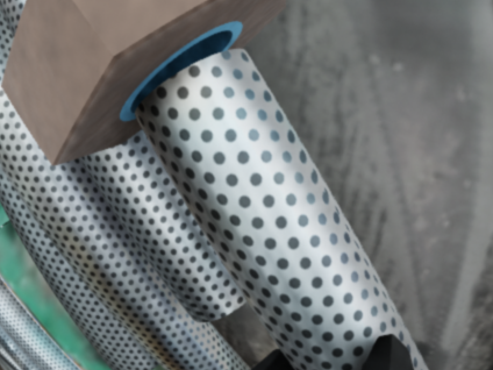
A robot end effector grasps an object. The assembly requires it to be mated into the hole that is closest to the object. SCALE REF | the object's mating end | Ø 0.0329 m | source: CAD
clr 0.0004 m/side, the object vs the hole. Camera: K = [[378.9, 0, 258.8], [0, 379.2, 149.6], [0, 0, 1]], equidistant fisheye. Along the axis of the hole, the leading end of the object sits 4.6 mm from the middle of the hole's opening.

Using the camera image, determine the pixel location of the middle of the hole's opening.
(182,72)
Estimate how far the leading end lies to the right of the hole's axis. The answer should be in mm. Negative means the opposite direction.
0
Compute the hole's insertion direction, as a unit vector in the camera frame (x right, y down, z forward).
[-0.62, -0.78, -0.07]
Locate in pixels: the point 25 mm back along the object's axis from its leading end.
(240,169)
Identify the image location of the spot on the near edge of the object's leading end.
(180,70)
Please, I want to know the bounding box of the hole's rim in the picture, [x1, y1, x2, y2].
[130, 30, 232, 112]
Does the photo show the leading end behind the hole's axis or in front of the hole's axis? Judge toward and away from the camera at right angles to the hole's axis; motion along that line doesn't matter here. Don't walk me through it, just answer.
in front
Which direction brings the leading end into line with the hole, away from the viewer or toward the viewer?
away
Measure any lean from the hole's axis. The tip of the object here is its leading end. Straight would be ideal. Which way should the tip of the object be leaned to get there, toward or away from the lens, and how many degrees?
Toward the lens, 4°
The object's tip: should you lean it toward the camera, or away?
toward
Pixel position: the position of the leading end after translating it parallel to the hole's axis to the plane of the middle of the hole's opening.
(180,71)
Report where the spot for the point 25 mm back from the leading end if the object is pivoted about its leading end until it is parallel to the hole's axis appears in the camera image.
(252,161)
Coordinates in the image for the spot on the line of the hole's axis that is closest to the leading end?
(192,86)
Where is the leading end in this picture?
(191,85)
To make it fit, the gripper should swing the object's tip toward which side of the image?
Left
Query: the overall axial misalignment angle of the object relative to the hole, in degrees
9
